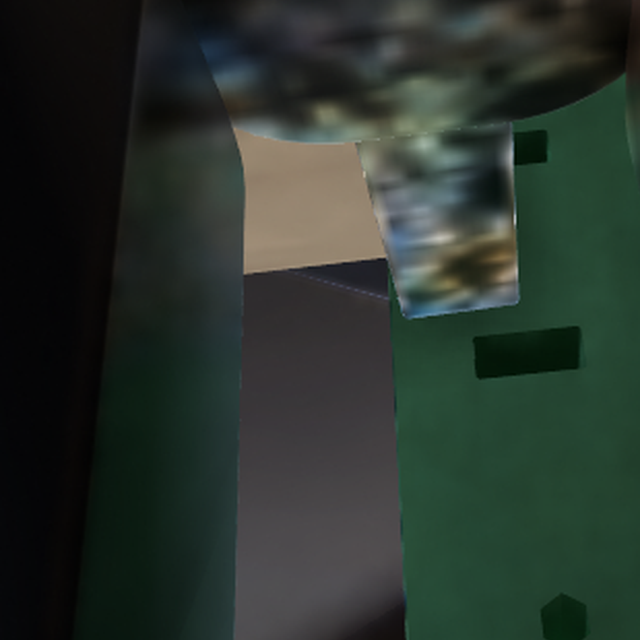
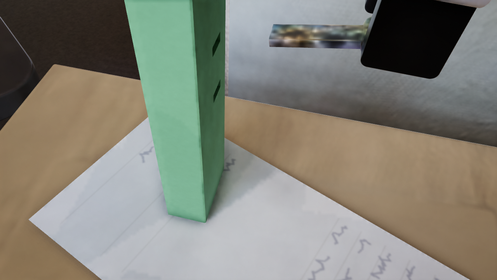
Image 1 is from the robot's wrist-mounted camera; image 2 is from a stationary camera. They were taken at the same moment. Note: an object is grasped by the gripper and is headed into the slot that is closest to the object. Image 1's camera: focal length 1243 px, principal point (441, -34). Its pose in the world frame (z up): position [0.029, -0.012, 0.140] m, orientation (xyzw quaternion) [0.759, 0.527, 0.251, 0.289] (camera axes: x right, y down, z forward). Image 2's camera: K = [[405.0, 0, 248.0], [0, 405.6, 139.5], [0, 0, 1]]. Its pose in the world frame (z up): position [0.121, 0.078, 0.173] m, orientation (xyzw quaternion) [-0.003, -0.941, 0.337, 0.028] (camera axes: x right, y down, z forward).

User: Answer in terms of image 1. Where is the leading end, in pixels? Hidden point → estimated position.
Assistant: (458, 291)
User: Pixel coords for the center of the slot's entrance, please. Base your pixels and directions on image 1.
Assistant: (528, 352)
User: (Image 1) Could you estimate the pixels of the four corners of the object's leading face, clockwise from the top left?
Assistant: (399, 279), (513, 263), (519, 304), (403, 320)
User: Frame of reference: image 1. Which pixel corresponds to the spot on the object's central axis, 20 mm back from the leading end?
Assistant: (443, 176)
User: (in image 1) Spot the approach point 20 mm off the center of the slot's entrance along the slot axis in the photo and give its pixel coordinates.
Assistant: (522, 220)
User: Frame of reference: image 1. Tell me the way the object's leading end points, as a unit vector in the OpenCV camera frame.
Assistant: [0.06, 0.56, 0.83]
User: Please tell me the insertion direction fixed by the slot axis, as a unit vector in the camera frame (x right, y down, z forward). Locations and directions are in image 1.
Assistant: [0.07, 0.70, 0.71]
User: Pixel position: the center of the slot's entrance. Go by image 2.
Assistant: (216, 44)
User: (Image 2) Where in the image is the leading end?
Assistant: (271, 35)
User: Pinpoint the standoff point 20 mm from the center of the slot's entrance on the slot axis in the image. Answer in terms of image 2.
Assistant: (275, 55)
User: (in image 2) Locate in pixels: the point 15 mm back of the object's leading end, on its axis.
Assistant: (317, 36)
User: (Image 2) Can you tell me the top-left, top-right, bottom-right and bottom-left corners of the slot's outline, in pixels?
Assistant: (220, 31), (220, 40), (212, 57), (212, 48)
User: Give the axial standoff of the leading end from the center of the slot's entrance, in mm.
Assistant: 17.3
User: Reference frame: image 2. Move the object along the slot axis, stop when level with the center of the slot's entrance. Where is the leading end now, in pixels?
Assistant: (220, 26)
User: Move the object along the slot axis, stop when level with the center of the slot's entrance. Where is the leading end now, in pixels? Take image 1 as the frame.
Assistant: (472, 399)
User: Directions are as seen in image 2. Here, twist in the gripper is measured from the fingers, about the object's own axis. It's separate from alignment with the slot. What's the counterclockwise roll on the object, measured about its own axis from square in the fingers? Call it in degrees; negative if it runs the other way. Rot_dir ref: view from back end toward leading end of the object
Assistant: +1
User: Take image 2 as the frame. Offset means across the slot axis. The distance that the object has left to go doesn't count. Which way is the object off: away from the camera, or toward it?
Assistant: away
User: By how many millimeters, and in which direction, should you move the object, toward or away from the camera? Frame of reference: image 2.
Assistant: 1.9 mm toward the camera
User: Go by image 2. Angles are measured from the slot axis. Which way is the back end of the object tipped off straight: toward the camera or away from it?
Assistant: The back end is tipped toward the camera.
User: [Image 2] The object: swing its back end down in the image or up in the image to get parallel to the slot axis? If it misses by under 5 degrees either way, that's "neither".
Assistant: Down
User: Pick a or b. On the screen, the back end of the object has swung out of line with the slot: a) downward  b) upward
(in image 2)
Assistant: b
